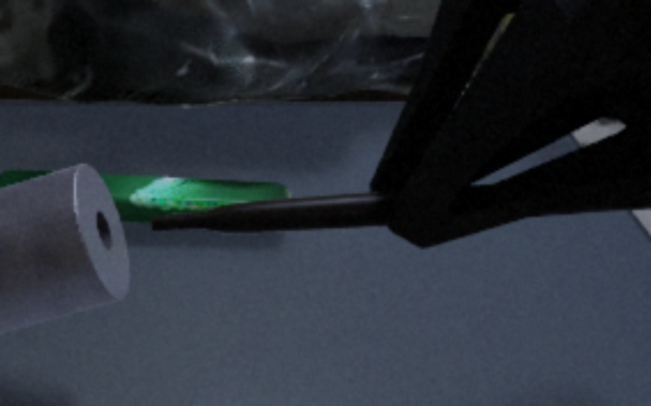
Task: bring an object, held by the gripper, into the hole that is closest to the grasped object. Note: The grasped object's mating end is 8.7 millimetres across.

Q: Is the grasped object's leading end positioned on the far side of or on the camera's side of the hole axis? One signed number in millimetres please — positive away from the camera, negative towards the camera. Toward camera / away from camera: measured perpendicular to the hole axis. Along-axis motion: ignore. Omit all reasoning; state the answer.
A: -1.2

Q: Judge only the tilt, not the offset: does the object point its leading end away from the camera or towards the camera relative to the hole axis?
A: Towards

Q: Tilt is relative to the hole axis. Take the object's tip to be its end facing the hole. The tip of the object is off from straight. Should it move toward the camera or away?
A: away

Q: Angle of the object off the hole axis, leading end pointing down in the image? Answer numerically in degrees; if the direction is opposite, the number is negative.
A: -12

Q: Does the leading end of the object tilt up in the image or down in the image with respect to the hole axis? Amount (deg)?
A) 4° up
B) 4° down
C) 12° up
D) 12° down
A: C
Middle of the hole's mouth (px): (104, 230)
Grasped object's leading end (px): (151, 223)
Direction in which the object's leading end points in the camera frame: [-0.99, 0.05, -0.10]
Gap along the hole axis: 12.8 mm
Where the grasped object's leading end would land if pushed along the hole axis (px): (104, 237)
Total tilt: 18°
